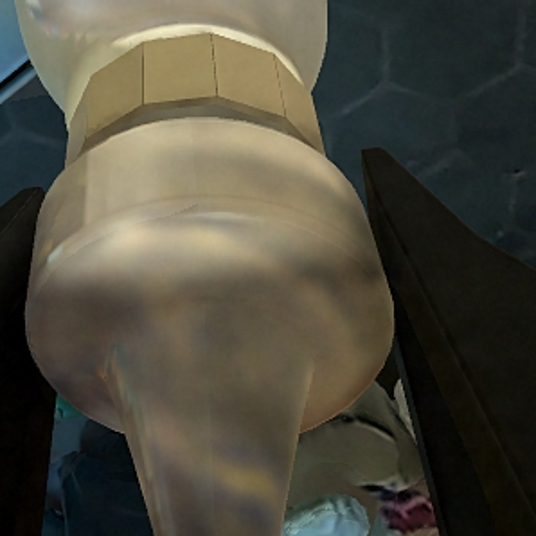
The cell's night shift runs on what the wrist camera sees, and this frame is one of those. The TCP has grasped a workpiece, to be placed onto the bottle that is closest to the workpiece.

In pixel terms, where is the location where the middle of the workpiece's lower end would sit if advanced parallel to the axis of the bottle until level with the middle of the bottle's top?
[196, 180]
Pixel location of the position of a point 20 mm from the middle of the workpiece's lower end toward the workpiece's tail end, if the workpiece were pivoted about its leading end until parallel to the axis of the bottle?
[207, 370]
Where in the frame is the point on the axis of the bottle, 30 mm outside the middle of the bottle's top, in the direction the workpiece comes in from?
[208, 390]
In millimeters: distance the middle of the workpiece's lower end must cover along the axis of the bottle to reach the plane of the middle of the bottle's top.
10 mm
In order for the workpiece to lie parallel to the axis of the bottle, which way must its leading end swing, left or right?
Left
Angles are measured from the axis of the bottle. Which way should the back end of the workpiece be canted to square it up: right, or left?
It should be canted right.
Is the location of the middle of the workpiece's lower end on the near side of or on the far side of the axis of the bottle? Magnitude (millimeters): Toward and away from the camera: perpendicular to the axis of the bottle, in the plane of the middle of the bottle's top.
Near side, 4 mm
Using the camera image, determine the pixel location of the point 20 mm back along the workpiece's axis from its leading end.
[197, 369]
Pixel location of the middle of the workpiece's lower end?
[199, 235]
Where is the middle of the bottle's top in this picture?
[197, 200]
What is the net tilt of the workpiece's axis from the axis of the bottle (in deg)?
3 degrees
